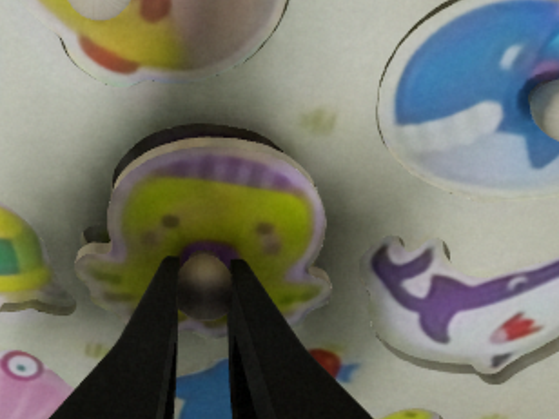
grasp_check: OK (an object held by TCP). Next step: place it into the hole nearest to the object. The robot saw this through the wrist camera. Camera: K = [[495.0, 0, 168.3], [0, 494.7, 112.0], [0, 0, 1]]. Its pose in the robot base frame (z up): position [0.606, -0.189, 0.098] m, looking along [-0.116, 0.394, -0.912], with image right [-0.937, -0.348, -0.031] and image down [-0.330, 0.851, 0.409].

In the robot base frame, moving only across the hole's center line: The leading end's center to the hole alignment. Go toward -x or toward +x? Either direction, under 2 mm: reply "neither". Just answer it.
neither

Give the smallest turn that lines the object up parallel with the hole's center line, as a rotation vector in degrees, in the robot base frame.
[4, 1, 0]

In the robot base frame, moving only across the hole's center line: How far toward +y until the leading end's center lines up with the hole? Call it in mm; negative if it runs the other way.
4.9

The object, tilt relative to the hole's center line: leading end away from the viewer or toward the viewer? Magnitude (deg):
4° toward

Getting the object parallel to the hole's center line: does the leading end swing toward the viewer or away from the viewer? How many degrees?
4° away

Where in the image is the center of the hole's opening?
[201, 233]

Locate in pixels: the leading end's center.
[207, 250]

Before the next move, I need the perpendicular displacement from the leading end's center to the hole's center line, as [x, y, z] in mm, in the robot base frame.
[-0.9, 4.9, 0.0]

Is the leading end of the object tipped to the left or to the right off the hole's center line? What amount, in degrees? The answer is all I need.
1° right

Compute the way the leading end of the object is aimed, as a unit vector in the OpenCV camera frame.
[0.04, -0.47, 0.88]

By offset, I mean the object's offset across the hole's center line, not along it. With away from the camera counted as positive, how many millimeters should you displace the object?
4.9 mm

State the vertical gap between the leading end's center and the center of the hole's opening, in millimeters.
12.5

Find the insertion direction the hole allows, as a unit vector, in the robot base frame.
[0.00, 0.00, -1.00]

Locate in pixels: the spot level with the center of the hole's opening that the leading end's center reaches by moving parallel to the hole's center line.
[205, 217]

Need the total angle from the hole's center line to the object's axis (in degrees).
4
